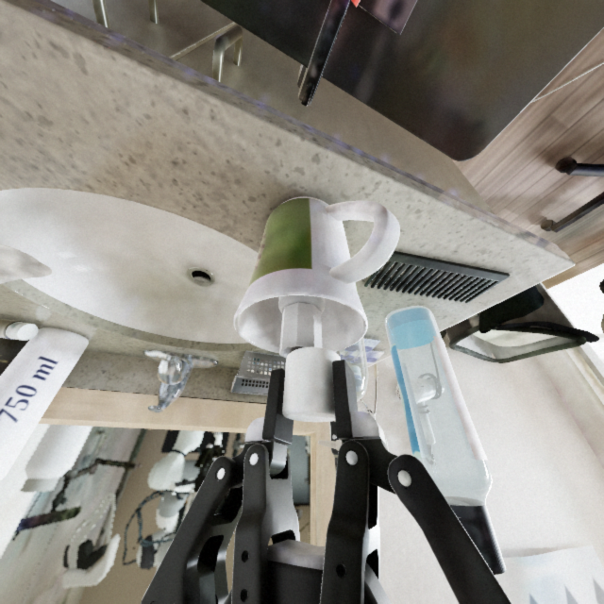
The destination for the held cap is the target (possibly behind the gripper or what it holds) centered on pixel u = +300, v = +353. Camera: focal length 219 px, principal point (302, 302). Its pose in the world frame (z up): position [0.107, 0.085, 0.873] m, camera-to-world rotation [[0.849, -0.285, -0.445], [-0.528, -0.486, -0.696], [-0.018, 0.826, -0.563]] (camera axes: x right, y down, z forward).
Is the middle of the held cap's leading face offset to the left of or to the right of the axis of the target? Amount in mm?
right, 8.4 mm

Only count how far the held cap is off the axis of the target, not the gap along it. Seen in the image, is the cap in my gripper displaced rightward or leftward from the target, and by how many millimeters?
Rightward, 8.4 mm
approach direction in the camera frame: [0.02, -0.83, 0.56]
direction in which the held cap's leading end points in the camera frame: [0.04, -0.80, 0.60]
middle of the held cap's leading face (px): (313, 357)

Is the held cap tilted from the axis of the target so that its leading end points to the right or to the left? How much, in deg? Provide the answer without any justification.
right, 1.0°

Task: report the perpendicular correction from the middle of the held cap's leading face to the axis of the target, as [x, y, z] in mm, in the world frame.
[-9.5, 0.4, 0.0]
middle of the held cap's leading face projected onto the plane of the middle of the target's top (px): (313, 351)
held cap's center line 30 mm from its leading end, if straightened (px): (314, 409)
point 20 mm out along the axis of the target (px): (299, 385)
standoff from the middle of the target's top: 4.2 mm

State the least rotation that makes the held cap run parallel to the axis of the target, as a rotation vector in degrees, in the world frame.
[3, 0, 0]

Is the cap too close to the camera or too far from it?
Too close

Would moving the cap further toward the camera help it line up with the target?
No
